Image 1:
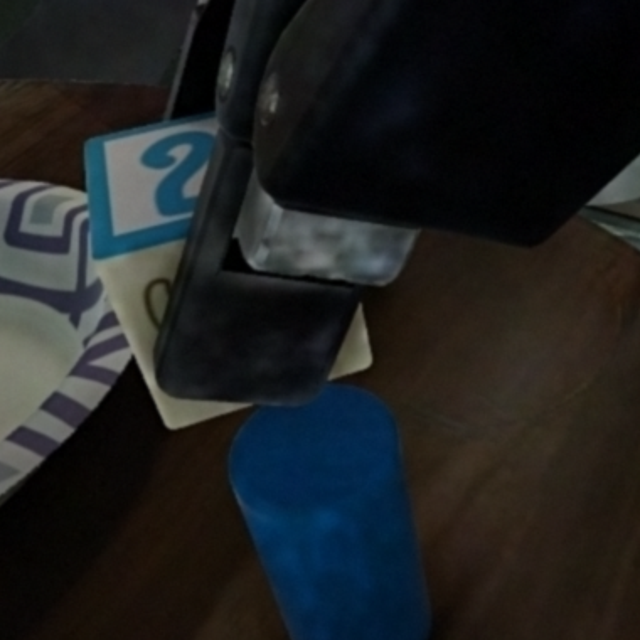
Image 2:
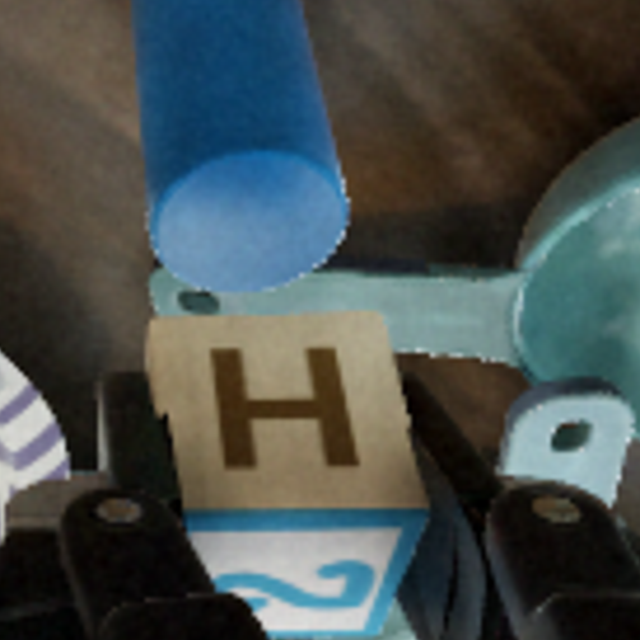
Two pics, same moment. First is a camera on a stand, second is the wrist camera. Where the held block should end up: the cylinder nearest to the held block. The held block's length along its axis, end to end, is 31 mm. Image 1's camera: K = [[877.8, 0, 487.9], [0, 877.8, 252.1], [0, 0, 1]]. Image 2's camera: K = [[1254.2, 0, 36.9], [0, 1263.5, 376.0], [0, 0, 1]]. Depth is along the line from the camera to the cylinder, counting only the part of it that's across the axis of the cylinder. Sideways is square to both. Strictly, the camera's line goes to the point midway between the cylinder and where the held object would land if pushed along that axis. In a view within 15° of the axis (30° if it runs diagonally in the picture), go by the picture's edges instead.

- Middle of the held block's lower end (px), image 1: (255, 334)
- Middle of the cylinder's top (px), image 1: (313, 443)
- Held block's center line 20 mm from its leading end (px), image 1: (222, 230)
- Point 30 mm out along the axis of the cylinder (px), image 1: (276, 313)
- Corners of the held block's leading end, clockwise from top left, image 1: (148, 302), (325, 250), (375, 369), (168, 437)
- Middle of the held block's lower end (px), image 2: (252, 381)
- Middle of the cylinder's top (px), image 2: (248, 229)
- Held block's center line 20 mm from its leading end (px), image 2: (270, 506)
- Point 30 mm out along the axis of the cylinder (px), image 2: (273, 389)
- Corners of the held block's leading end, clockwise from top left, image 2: (145, 312), (384, 306), (345, 442), (136, 447)
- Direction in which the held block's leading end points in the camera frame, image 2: [-0.01, -0.78, 0.63]
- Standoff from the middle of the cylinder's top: 26 mm
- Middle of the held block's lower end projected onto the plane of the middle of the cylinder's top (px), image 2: (232, 247)
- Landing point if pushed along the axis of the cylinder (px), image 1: (289, 442)
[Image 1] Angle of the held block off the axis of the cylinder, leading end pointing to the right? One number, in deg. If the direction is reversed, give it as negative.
+0.7
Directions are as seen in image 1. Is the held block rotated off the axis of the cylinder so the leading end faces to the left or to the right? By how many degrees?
Right, 0.7°
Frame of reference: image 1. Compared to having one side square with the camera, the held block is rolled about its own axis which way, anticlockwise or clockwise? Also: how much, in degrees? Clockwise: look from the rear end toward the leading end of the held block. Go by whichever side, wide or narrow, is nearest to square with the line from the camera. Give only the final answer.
Clockwise, 1.4°
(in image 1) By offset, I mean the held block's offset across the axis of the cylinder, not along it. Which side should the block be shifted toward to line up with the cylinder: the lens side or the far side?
the lens side
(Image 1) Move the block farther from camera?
No
